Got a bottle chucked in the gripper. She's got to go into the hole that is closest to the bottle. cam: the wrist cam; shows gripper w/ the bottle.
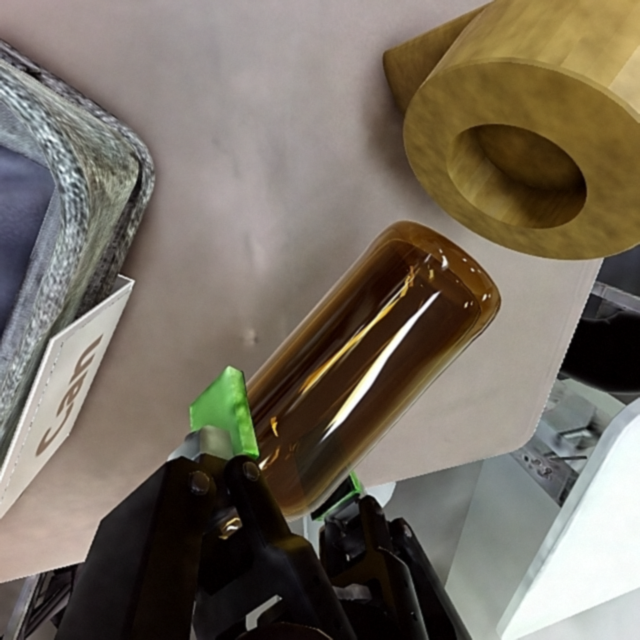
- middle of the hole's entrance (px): [508, 182]
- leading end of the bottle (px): [448, 261]
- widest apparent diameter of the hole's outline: 148 px
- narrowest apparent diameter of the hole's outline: 95 px
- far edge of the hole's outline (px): [484, 213]
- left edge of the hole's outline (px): [447, 148]
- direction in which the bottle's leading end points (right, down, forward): [0.67, -0.74, -0.07]

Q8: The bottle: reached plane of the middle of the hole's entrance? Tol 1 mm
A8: no
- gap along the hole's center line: 39.7 mm
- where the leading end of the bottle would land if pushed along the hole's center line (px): [507, 180]
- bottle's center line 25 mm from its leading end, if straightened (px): [410, 313]

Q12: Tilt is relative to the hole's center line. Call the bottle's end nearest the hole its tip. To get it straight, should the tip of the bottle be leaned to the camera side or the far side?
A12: Lean it 5° to the far side.

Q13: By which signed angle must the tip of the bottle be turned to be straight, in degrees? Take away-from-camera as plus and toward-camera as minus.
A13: +5°

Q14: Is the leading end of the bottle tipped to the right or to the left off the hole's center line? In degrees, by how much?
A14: 6° right
